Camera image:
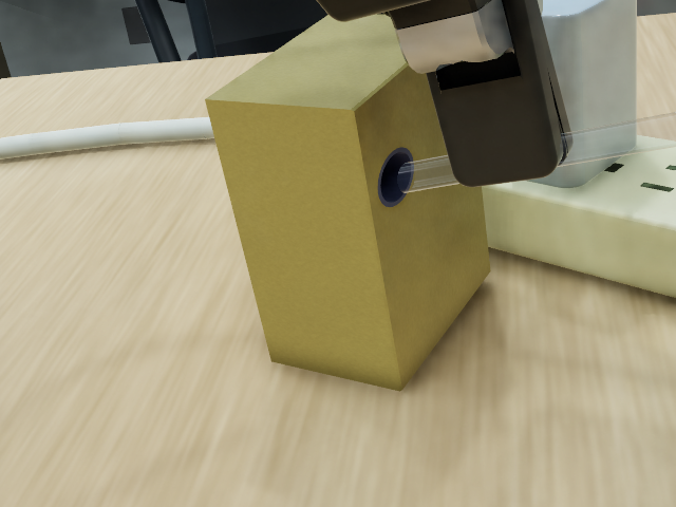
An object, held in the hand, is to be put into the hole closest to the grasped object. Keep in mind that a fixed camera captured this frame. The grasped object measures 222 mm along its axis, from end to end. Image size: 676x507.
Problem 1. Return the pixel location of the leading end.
[406, 177]
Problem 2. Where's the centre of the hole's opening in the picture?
[396, 177]
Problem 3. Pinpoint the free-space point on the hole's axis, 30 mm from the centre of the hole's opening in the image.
[525, 191]
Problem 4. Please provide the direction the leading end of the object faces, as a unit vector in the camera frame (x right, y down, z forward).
[-0.85, 0.12, 0.52]
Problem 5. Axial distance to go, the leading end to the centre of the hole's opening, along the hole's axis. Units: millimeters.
2 mm
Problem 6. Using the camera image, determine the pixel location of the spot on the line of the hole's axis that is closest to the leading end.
[406, 178]
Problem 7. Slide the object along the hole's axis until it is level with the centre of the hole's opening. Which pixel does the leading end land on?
[396, 176]
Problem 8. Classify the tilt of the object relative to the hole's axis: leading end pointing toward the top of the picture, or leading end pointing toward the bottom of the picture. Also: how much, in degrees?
15° down
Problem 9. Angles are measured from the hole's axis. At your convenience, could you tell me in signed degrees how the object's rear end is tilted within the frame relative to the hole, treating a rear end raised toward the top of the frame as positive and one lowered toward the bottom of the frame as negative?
+15°
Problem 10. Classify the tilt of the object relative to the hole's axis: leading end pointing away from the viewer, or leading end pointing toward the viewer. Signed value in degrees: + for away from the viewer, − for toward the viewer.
0
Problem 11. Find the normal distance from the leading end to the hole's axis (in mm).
0
